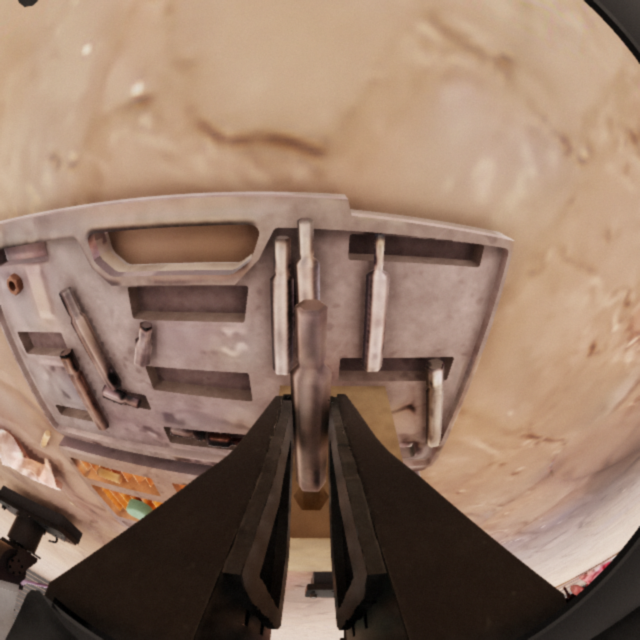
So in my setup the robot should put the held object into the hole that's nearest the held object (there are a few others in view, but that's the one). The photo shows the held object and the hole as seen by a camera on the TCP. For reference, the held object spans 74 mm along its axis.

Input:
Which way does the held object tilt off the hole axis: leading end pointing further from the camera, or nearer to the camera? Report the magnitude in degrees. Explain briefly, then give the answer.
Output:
If it were straight, the held object would be seen about 31° from end-on
It's seen about 33° from end-on
Its rear end leans 33 - 31 = 2° further from the camera, so its leading end points nearer to the camera
Answer: Nearer, 2°
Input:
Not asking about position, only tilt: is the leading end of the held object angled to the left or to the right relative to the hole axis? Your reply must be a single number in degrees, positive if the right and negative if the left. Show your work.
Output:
Leading end at x=311, y=481
50 mm back along its center line: x=310, y=383
If it were straight, that would be at x=311, y=386
The difference has a component of 0.7 px to the left
At about 3.66 px/mm, that's 0.7 / 3.66 = 0.2 mm
Its rear end leans asin(0.2 / 50) = 0° that way
Answer: 0
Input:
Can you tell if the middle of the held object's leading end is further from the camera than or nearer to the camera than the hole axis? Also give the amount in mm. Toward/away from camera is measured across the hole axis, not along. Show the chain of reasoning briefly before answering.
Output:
Leading end at x=311, y=481, hole at x=311, y=496
Gap along the axis ≈ 18.5 mm
Pushed straight in, it lands at x=310, y=503
Its miss has a component of 6.7 px nearer to the camera
Scale that way ≈ 1.98 px/mm
Offset = 6.7 / 1.98 = 3.4 mm
Answer: Nearer, 3.4 mm
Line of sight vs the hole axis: 28°
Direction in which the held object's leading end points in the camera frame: [-0.02, 0.88, 0.48]
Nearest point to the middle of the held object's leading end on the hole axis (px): x=311, y=474
